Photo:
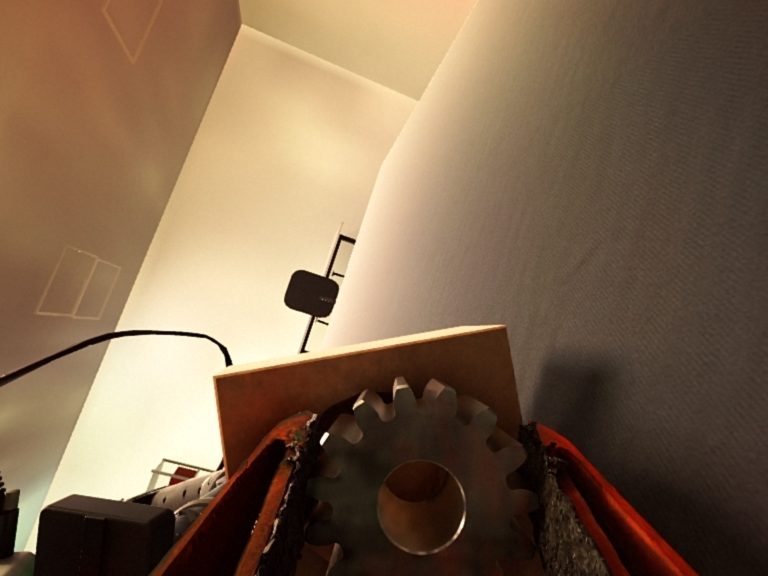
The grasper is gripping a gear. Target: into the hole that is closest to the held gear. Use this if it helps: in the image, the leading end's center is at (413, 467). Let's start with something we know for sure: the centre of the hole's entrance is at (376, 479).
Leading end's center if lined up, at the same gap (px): (383, 490)
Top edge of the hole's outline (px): (376, 390)

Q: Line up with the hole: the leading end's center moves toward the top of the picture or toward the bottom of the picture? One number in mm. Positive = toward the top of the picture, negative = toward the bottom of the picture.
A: -4.7
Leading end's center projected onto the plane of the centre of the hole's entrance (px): (404, 458)

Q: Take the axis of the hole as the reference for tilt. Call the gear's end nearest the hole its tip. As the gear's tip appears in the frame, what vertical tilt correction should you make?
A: Tip tilted up
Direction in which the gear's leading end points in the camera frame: [0.02, 0.14, 0.99]
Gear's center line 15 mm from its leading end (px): (417, 488)

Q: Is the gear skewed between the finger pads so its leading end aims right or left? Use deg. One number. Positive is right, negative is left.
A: -0.1
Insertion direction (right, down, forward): [-0.23, 0.10, 0.97]

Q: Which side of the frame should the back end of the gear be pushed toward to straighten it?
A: Right

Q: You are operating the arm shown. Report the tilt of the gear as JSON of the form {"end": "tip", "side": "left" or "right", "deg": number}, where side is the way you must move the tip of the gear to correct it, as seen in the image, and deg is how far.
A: {"end": "tip", "side": "left", "deg": 14.0}
